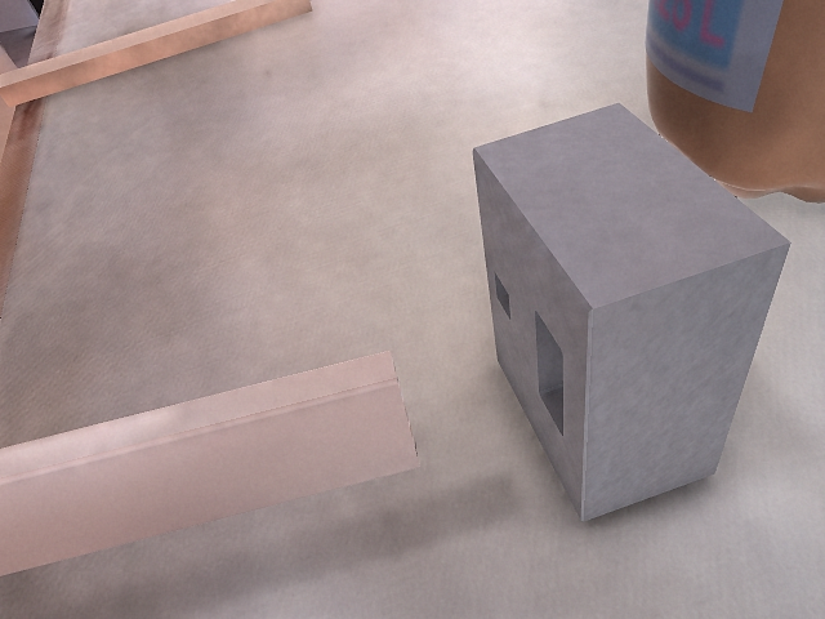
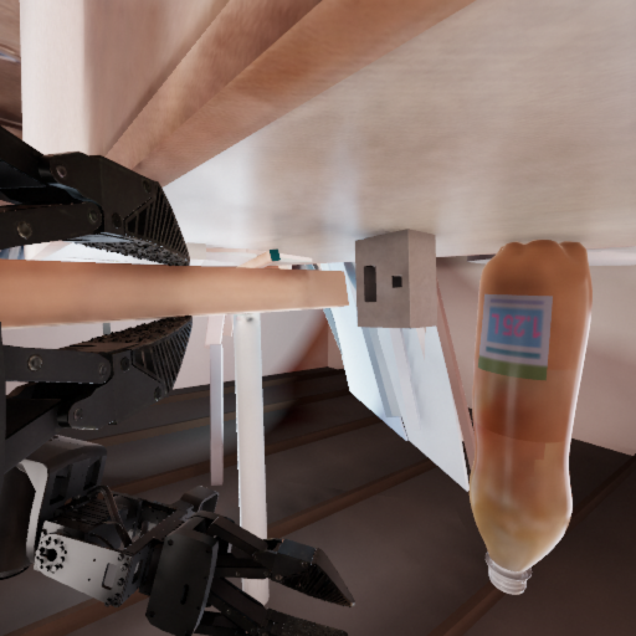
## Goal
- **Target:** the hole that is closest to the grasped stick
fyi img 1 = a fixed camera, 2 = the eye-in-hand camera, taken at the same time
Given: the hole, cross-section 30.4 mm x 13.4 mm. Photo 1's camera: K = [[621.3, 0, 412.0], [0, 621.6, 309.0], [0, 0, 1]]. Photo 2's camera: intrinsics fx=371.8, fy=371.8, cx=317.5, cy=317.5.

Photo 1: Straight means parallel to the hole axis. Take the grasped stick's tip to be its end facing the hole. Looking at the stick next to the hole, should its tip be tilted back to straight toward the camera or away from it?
Its tip should be tilted back away from the camera.
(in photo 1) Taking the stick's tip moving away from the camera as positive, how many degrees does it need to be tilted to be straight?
2°
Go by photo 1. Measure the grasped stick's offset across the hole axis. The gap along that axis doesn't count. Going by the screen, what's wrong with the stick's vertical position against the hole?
It's high
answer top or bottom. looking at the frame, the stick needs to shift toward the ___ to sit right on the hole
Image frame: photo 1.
bottom
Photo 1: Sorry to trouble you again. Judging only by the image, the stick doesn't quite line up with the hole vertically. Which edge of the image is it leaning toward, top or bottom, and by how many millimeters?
Top, 2.9 mm
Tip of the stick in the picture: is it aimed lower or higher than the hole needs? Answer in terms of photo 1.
lower
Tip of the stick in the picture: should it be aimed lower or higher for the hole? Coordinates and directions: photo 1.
higher
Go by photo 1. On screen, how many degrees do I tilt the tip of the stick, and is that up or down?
5°, up
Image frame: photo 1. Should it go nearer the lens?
No
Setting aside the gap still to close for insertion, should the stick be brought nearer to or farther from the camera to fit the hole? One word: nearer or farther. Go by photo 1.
farther
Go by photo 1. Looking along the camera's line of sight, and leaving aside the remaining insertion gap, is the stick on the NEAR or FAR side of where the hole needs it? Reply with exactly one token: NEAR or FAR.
NEAR
